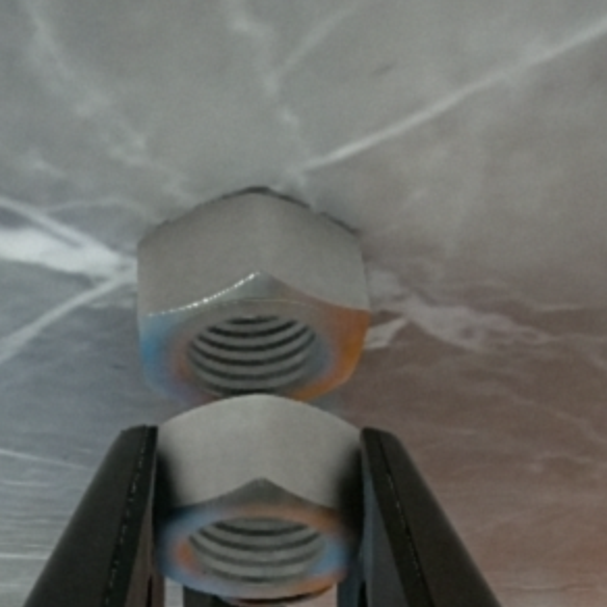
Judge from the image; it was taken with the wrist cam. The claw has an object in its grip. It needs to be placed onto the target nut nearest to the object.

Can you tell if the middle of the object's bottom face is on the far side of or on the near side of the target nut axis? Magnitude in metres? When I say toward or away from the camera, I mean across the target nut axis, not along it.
far side, 0.0078 m

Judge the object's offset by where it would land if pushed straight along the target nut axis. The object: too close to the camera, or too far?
Too far

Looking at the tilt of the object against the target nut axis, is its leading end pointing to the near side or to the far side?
far side

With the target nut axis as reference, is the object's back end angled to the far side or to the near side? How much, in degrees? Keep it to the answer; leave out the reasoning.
near side, 9 degrees

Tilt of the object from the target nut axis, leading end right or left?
right

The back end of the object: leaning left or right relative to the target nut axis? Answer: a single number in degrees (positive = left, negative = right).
4

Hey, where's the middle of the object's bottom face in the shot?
[257, 458]

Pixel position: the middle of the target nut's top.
[253, 362]

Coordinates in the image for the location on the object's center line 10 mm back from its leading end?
[256, 537]

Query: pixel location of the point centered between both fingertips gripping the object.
[257, 466]

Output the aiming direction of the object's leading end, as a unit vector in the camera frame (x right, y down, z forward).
[0.01, -0.84, 0.54]

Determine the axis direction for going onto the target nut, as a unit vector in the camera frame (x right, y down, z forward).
[-0.07, -0.91, 0.40]

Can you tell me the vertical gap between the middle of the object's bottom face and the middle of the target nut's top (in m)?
0.0078 m

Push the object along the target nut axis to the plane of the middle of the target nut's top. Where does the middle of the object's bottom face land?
[252, 398]
